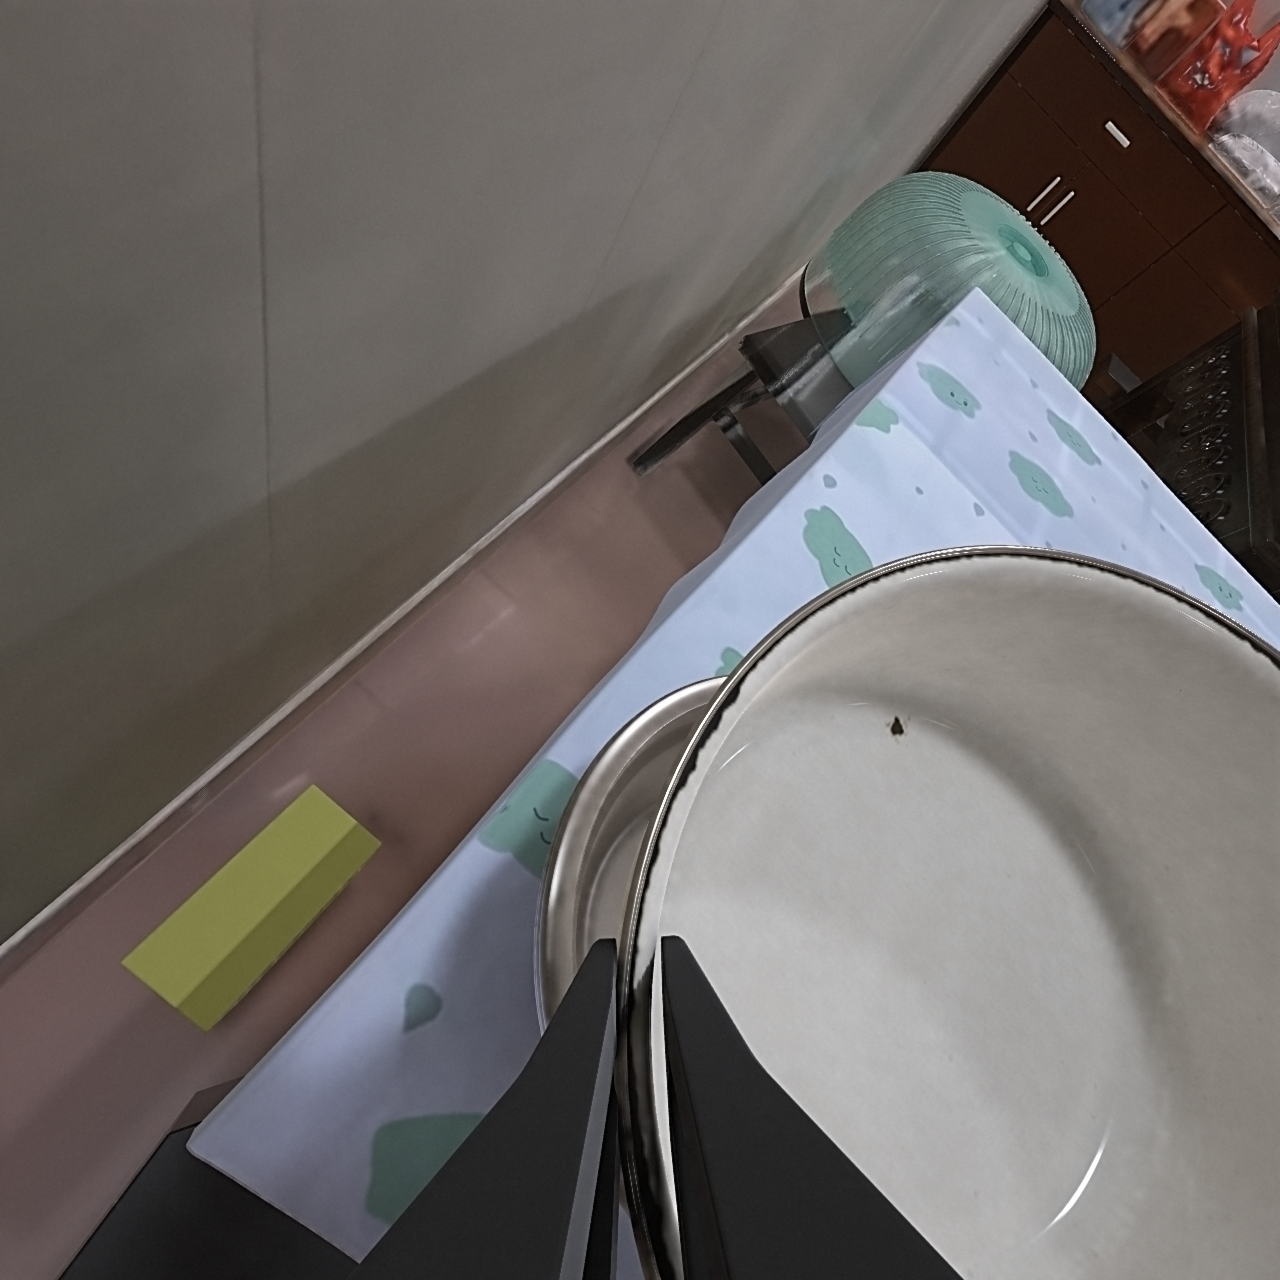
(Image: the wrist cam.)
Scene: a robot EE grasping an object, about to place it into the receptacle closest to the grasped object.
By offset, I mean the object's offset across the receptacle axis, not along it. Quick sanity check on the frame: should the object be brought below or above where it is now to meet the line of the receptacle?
Above
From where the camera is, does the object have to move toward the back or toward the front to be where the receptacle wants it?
back
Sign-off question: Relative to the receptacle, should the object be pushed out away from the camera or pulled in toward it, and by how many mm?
Out away from the camera, 14 mm
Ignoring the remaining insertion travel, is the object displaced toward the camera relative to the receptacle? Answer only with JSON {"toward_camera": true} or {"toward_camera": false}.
{"toward_camera": true}
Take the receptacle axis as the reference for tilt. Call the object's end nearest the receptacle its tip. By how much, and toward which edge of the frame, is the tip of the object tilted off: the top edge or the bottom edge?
6° toward the top edge
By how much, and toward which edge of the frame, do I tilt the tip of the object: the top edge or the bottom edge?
6° toward the bottom edge
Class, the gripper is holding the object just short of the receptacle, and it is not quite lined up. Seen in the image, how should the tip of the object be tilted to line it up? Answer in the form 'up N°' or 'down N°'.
down 6°
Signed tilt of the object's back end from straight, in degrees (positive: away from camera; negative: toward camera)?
-15°
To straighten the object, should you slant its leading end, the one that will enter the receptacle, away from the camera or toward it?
toward
